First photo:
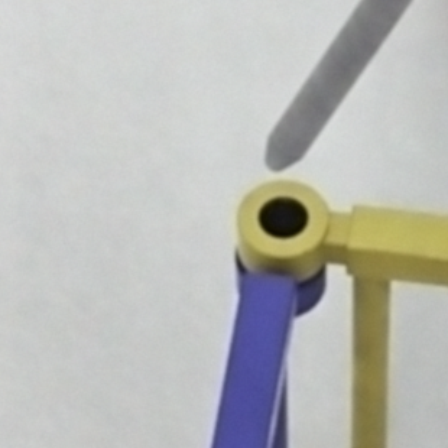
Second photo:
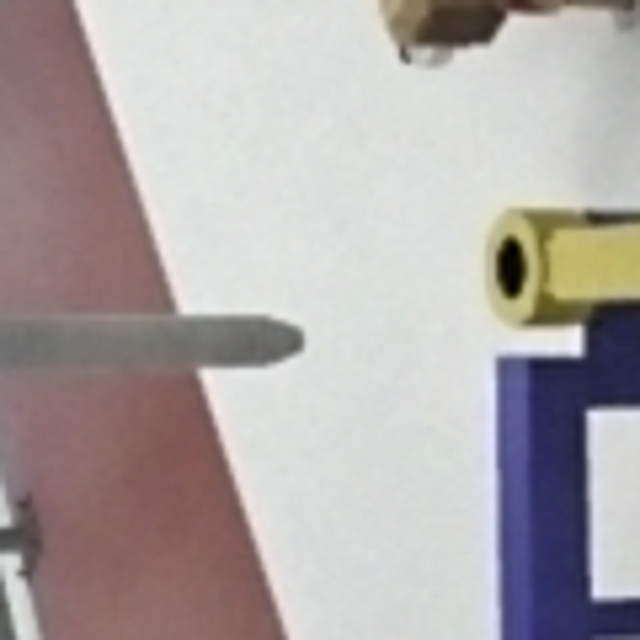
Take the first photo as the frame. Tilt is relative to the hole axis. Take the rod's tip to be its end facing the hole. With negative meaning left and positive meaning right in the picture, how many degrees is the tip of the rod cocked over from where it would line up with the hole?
-20°

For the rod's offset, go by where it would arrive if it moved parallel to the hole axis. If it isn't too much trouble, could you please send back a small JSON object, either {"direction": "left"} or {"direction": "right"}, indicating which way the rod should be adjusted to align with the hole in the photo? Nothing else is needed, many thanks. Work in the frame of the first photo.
{"direction": "right"}

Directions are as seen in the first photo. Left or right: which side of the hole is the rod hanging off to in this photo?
left

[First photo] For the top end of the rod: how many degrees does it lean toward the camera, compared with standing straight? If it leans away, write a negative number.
+3°

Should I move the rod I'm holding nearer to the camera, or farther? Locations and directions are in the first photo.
I should move it farther.

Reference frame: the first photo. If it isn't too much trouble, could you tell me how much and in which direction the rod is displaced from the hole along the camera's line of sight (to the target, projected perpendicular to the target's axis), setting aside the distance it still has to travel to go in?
8.1 mm toward the camera

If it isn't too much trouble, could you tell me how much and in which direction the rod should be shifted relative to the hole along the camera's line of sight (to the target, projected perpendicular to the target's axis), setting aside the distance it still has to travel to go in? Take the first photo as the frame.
8.1 mm away from the camera
